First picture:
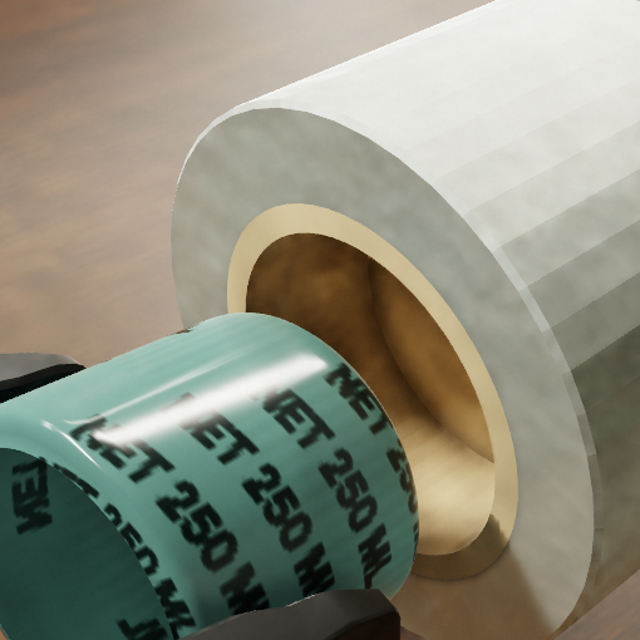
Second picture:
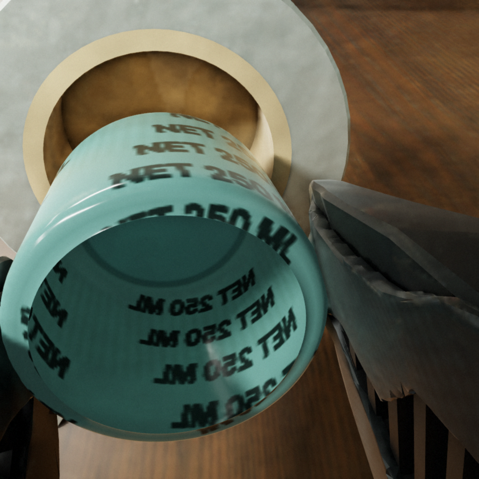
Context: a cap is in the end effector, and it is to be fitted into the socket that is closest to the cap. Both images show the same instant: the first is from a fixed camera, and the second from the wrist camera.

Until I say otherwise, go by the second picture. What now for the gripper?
Tilt the cap's rear end 7 degrees to the far side, pivoting on its leading end. Shift the cap 4.4 mm to the near side. Then guide it straight in.
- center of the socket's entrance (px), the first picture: (363, 401)
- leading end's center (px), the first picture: (306, 459)
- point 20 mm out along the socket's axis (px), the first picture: (199, 500)
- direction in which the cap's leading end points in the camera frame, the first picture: [0.58, -0.43, 0.69]
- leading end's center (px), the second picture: (164, 213)
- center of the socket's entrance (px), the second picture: (162, 166)
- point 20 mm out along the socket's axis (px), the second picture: (162, 244)
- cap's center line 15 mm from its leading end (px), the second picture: (168, 267)
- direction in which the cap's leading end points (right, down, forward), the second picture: [-0.16, -0.48, 0.86]
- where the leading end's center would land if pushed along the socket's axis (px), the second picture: (164, 191)
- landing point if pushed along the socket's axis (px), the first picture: (356, 428)
